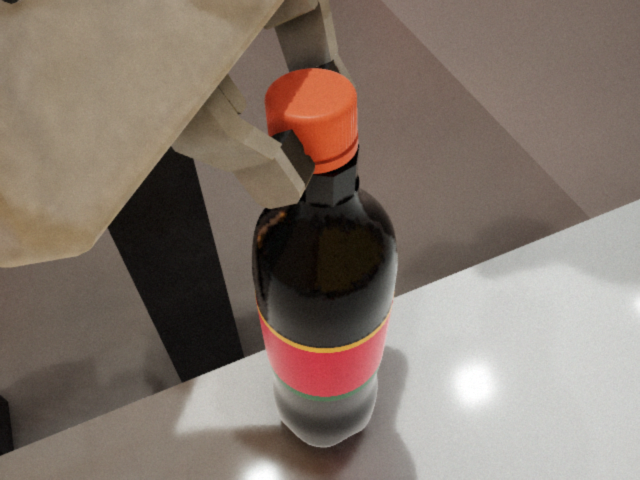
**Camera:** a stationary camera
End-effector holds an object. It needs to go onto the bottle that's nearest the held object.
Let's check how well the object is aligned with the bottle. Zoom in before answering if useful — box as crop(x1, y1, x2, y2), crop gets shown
crop(240, 70, 410, 240)
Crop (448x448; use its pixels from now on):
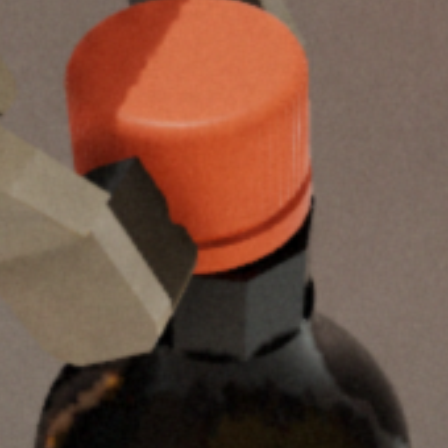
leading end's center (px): (194, 196)
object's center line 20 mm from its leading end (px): (185, 67)
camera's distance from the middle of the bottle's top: 20.2 cm
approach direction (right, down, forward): [0.01, 0.61, 0.79]
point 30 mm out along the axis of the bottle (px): (219, 23)
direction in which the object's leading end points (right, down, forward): [0.04, 0.65, 0.76]
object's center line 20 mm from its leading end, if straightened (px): (190, 73)
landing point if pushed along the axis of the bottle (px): (194, 206)
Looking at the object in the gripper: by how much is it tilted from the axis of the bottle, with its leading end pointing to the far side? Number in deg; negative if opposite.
-3
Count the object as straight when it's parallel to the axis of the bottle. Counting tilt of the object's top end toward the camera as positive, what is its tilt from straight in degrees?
-3°
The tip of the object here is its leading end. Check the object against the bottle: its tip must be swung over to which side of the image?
Left
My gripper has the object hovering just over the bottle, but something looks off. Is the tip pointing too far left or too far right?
Too far right.
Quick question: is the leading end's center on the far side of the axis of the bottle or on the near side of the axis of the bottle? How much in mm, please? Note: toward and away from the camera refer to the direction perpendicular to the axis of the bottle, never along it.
far side, 1.6 mm
